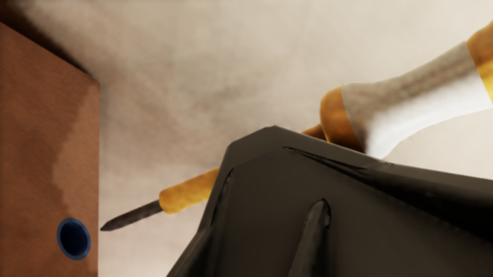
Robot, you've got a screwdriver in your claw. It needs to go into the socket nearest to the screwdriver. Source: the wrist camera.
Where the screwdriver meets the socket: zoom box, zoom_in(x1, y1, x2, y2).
zoom_in(20, 67, 230, 277)
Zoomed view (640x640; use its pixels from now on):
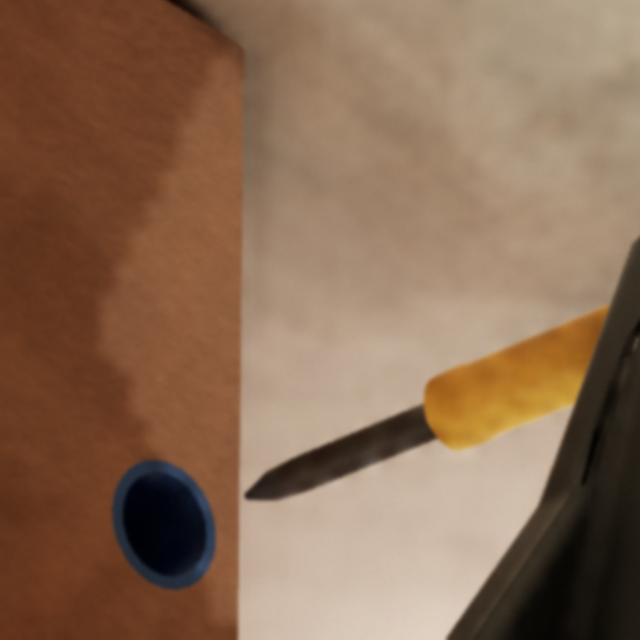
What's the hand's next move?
It's lined up and straight, so slide it straight in.
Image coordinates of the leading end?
(247, 496)
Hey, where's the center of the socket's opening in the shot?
(165, 523)
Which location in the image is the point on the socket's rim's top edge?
(145, 473)
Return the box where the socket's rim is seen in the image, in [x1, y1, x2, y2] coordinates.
[122, 471, 206, 577]
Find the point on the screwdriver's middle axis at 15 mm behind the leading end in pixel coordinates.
(389, 437)
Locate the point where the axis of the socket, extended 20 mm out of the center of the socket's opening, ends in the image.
(346, 449)
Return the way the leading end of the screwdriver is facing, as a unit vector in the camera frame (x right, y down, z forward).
[-0.83, 0.37, 0.41]
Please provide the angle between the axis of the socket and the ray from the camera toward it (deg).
46
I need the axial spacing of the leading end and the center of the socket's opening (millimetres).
9.5
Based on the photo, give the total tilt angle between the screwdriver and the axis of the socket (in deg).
0
